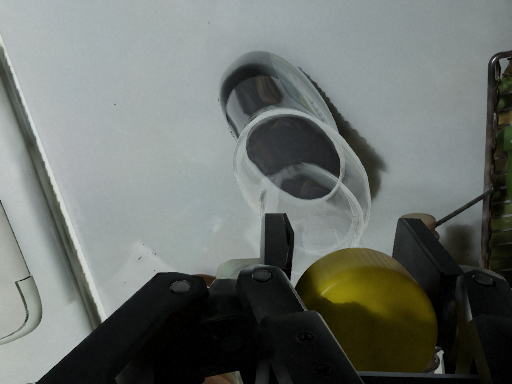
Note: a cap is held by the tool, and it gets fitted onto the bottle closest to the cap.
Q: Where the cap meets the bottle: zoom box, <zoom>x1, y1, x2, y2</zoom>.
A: <zoom>202, 74, 512, 384</zoom>
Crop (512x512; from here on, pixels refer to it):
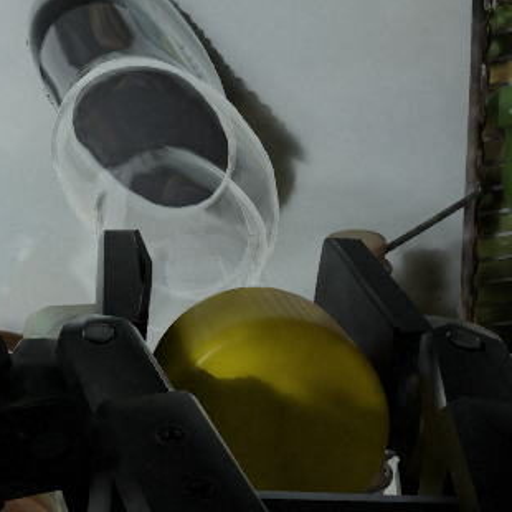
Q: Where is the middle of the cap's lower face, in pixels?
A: (251, 389)
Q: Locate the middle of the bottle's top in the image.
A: (210, 349)
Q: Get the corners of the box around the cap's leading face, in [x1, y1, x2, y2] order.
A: [145, 286, 357, 487]
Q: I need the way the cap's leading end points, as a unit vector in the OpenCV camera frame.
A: [-0.03, -0.18, 0.98]
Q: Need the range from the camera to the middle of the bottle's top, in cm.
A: 18.1 cm
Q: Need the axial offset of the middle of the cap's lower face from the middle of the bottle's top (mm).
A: 30.9 mm
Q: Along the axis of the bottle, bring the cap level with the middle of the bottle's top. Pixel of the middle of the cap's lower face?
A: (218, 294)
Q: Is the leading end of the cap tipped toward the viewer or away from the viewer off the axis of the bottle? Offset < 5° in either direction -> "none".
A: away
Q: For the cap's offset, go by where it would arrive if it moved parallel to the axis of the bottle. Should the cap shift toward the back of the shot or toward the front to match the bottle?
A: Toward the back
